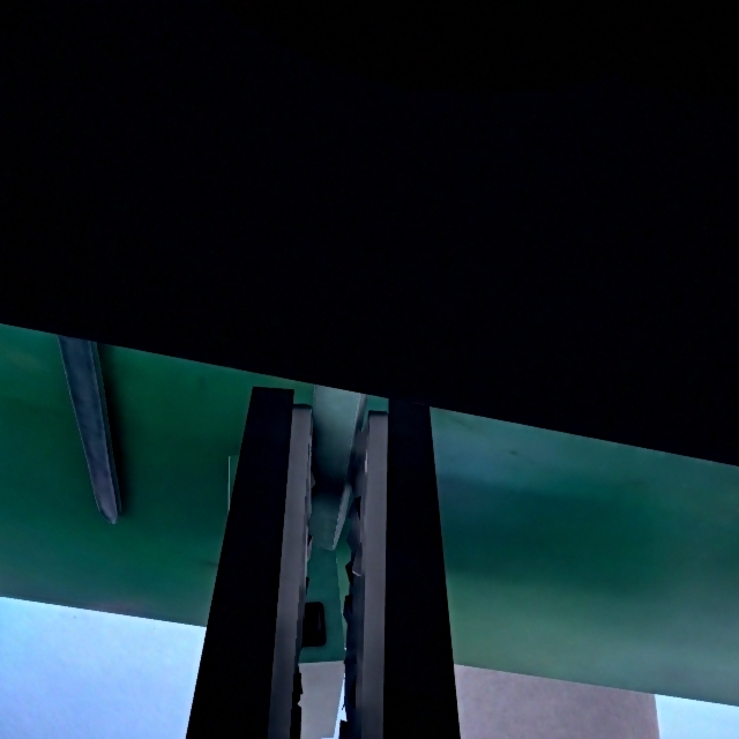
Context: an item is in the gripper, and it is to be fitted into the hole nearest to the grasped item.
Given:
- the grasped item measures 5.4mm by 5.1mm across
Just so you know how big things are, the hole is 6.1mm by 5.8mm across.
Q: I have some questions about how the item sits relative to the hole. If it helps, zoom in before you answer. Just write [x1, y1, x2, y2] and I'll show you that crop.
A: [20, 299, 460, 739]
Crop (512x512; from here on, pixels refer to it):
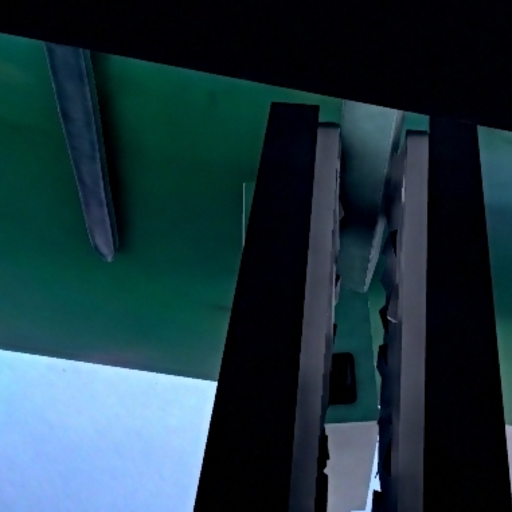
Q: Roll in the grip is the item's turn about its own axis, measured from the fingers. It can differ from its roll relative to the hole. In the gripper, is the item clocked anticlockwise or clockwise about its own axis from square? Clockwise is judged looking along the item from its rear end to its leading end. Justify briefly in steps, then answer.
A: Across its leading end, its midline runs from [330, 262] to [372, 275]
Square in the fingers, that would run from [329, 267] to [373, 270]
So it's rolled about 16° clockwise
Answer: clockwise
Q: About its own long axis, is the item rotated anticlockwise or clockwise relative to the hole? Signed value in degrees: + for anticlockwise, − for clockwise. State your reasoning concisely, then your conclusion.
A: Across its leading end, its midline runs from [330, 262] to [372, 275]
Matched to the hole, that would run from [329, 269] to [373, 268]
So it's rolled about 21° clockwise
Answer: -21
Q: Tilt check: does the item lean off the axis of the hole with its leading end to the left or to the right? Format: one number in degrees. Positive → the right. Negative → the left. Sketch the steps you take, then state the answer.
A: Leading end at [351, 268]
20 mm back along its center line: [366, 168]
If it were straight, that would be at [362, 156]
The difference has a component of 4.7 px to the right
At about 10.02 px/mm, that's 4.7 / 10.02 = 0.5 mm
Its rear end leans asin(0.5 / 20) = 1° that way, so its leading end points to the left
Answer: -1
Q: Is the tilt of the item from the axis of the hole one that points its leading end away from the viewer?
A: yes
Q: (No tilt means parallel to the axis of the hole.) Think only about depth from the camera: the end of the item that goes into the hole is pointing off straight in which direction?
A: Away from the camera
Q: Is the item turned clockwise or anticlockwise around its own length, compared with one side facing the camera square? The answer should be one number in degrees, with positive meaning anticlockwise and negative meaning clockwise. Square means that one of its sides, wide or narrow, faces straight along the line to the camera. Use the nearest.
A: -10
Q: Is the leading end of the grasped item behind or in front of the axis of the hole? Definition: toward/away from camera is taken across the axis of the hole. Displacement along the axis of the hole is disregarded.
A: in front
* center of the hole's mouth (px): [329, 378]
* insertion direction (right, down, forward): [-0.10, 0.70, 0.71]
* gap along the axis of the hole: 27.7 mm
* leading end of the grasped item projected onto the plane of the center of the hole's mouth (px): [340, 383]
